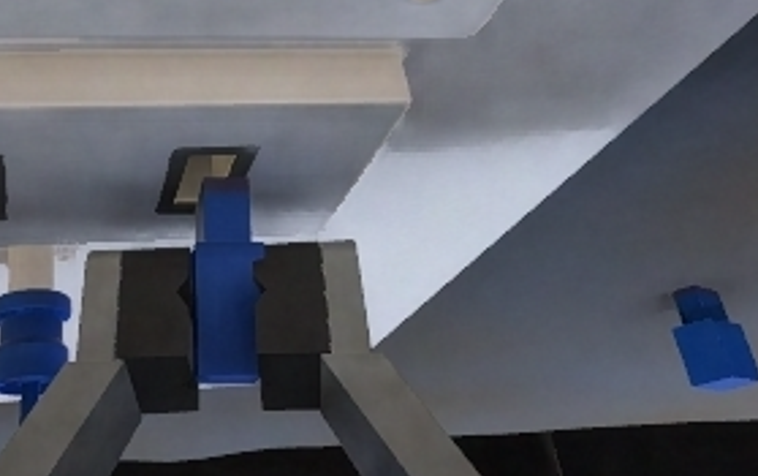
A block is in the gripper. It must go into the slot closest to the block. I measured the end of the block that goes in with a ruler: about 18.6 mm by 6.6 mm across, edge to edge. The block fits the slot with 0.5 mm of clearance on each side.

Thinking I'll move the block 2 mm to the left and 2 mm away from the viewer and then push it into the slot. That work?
Not yet. That move goes the wrong way. Swing the block's rear end 4° to the right and 5° toward the viewer, pivoting on its leading end. Roll it 5° clockwise, as seen from its rear end. Move the block 2 mm to the left and 2 mm toward the viewer. Then push it straight in.
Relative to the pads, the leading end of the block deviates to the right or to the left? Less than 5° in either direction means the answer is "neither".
neither
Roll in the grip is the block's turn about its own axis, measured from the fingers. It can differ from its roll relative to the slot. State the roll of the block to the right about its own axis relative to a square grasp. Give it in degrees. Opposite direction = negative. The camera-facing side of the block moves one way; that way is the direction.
+9
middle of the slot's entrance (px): (204,182)
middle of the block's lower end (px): (220,196)
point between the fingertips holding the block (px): (224,257)
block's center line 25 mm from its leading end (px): (226,372)
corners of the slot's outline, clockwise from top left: (188,155), (240,154), (217,206), (171,208)
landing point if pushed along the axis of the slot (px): (218,186)
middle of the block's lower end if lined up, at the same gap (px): (205,192)
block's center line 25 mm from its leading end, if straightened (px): (240,368)
